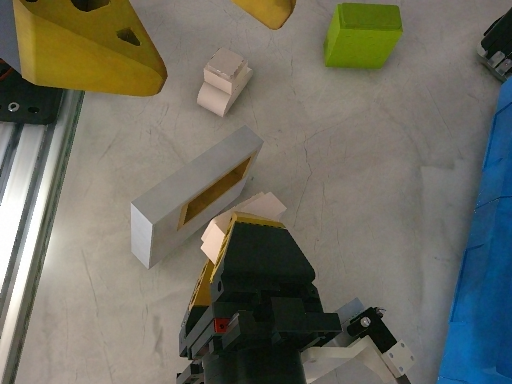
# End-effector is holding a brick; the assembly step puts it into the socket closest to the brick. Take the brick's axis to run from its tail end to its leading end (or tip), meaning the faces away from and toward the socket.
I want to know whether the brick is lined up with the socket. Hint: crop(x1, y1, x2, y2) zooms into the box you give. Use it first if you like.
crop(150, 150, 300, 300)
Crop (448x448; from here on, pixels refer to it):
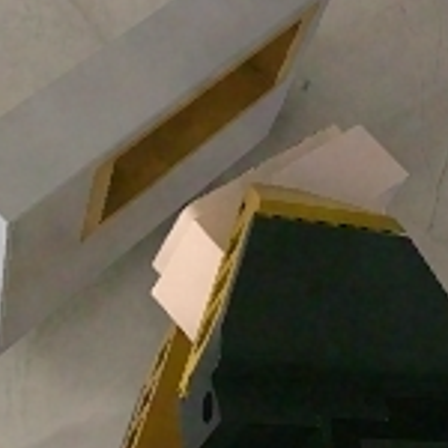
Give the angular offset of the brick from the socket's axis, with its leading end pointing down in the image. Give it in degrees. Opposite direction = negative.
-3
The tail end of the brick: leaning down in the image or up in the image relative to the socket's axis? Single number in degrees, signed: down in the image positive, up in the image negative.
3
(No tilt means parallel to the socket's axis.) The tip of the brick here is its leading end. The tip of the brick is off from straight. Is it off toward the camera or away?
away
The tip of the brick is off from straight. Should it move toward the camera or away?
toward
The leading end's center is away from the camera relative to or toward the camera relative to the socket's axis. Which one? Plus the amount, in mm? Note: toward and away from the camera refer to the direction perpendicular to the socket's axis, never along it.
Hard to tell from this view: probably between 4.0 mm toward and 9.0 mm away. A closer look or another angle would help.
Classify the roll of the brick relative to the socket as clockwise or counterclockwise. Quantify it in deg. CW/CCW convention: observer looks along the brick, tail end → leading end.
clockwise, 14°
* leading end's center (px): [247, 191]
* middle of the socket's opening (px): [202, 119]
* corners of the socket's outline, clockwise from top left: [115, 159], [303, 16], [272, 87], [99, 224]
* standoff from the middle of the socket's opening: 21.2 mm
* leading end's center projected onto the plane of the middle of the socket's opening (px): [189, 135]
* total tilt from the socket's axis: 5°
